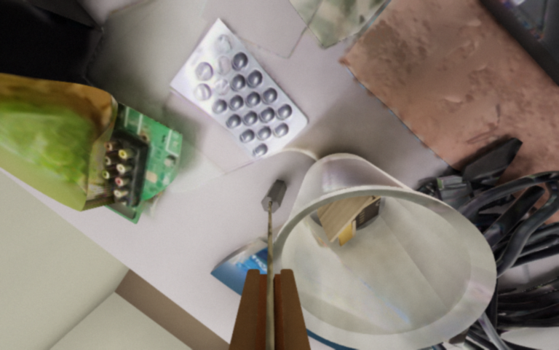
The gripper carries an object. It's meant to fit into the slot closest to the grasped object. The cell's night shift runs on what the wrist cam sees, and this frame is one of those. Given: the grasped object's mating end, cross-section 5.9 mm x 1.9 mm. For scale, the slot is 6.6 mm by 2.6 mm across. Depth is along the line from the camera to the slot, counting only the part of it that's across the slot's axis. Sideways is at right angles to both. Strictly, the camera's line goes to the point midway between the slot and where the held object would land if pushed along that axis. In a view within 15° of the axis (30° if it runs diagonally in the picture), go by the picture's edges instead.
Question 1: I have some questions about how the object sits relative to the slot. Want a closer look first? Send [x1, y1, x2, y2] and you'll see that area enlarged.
[220, 150, 320, 250]
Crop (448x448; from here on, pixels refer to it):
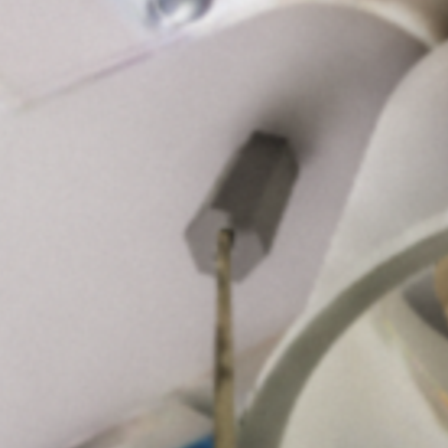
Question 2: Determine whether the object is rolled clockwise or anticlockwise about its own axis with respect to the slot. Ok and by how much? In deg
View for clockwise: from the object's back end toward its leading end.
9° anticlockwise
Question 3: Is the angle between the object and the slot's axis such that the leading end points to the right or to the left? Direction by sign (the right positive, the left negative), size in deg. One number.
-10
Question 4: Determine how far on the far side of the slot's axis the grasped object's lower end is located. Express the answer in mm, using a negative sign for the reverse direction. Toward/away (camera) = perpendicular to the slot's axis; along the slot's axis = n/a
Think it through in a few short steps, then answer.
Leading end at (223, 235), slot at (224, 246)
Gap along the axis ≈ 1.7 mm
Pushed straight in, it lands at (225, 230)
Its miss has a component of 14.4 px nearer to the camera
Scale that way ≈ 5.11 px/mm
Offset = 14.4 / 5.11 = 2.8 mm
So: -2.8
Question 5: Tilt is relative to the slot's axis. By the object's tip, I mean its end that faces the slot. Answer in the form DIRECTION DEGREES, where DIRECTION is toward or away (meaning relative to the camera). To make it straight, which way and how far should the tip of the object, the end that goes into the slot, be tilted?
toward 10
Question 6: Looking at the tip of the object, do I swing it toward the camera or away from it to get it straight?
Toward
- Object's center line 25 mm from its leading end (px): (223, 305)
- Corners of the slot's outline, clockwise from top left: (220, 227), (235, 231), (229, 264), (214, 260)
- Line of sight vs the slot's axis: 31°
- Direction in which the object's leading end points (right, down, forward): [-0.05, -0.24, 0.97]
